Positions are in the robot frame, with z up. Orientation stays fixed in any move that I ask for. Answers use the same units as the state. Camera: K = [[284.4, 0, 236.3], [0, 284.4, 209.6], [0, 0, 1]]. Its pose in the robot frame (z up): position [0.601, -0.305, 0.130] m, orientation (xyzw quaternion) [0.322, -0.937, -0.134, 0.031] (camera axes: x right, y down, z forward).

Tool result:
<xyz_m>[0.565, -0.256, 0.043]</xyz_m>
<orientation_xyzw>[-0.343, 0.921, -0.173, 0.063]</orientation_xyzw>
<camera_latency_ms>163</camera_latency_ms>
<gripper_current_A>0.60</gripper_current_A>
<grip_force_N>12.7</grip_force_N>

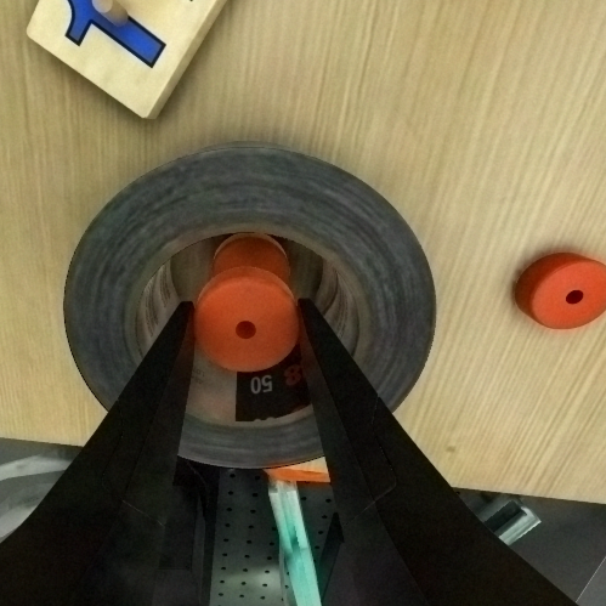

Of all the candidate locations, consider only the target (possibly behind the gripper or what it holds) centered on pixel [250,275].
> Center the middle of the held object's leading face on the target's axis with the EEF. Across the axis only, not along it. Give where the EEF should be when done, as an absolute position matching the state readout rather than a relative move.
[0.563, -0.257, 0.043]

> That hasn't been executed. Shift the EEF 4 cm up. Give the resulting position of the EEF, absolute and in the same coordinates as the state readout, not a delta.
[0.565, -0.256, 0.083]
